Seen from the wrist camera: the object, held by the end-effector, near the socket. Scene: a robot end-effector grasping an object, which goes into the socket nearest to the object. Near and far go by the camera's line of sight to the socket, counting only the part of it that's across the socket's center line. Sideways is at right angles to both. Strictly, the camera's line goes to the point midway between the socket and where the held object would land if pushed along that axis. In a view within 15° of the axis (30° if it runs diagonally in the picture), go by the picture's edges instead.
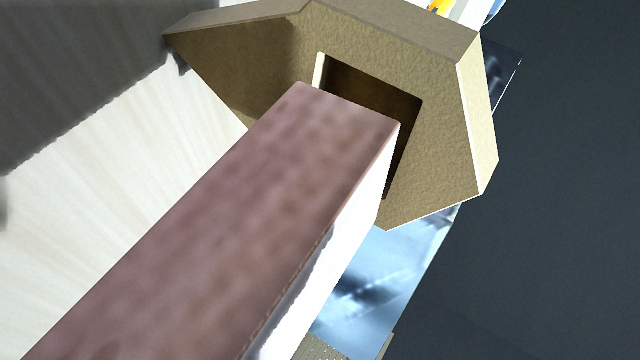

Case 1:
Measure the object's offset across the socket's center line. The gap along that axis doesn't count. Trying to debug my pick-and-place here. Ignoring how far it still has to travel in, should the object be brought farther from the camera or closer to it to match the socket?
Closer
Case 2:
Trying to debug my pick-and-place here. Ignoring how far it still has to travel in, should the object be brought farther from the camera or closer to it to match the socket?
Closer
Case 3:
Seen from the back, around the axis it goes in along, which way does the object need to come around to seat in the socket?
Clockwise
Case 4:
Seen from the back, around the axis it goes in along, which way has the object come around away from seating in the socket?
Counterclockwise
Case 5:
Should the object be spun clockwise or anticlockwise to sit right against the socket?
clockwise
